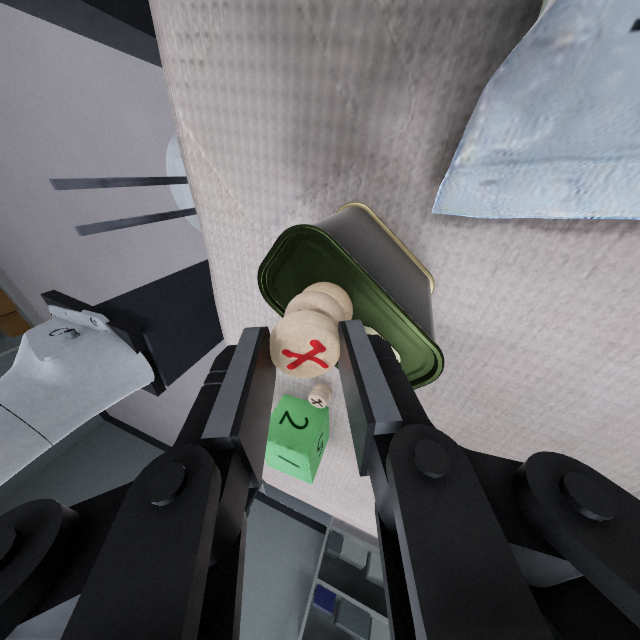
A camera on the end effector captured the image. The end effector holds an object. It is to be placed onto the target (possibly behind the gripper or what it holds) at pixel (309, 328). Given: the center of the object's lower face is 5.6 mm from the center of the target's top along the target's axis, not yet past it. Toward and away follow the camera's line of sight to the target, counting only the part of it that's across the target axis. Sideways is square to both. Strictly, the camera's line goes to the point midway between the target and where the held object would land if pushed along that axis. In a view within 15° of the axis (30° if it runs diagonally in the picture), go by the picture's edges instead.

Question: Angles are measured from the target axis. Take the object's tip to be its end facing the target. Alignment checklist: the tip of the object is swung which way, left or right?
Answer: left
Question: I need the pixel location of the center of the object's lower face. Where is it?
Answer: [305, 336]
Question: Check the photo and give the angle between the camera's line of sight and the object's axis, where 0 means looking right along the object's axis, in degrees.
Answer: 37.9°
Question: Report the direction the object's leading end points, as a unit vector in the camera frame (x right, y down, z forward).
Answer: [-0.07, -0.56, 0.83]
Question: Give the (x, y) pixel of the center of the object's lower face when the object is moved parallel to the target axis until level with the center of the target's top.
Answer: [311, 328]
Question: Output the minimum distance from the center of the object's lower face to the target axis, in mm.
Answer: 0.6 mm
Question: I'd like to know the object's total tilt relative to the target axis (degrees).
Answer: 24.4°
